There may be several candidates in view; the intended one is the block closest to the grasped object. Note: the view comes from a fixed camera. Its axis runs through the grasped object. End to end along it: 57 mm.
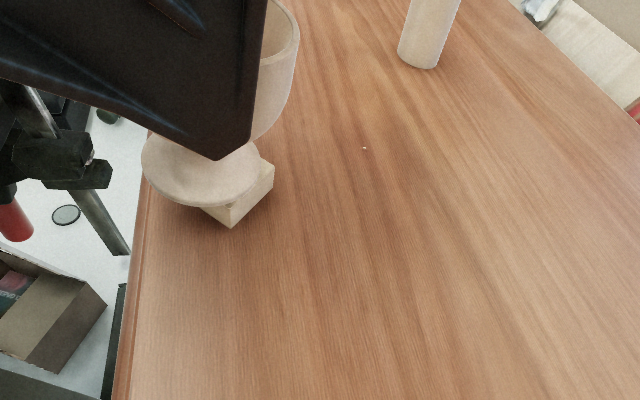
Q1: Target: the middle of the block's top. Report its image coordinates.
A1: (225, 167)
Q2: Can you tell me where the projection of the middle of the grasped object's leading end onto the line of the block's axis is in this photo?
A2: (225, 156)
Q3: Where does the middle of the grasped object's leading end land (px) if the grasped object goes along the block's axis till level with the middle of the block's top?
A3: (205, 174)
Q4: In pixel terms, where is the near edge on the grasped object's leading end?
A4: (206, 209)
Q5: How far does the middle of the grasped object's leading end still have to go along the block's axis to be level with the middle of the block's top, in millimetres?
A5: 6.7 mm
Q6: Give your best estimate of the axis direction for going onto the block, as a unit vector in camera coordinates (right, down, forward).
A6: [-0.19, 0.59, 0.79]
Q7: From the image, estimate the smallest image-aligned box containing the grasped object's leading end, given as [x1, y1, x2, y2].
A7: [142, 125, 259, 208]
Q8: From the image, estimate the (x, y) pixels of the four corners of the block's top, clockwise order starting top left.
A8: (170, 169), (222, 132), (276, 166), (229, 209)
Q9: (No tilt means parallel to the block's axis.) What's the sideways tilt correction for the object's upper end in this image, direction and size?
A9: Left, 5°
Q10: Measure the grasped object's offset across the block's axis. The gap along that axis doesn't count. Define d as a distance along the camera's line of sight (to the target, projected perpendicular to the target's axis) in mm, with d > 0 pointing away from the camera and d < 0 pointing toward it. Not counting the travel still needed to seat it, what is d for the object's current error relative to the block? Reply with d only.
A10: -3.3
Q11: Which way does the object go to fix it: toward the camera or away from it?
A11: Away from the camera, 3.3 mm.
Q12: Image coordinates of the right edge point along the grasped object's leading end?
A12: (259, 164)
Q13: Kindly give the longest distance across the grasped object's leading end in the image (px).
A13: 117 px
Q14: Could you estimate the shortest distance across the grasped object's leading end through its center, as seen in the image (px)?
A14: 83 px
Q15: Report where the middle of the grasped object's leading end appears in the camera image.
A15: (204, 163)
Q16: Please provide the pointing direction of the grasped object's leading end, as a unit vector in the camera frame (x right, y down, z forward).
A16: [-0.28, 0.58, 0.76]
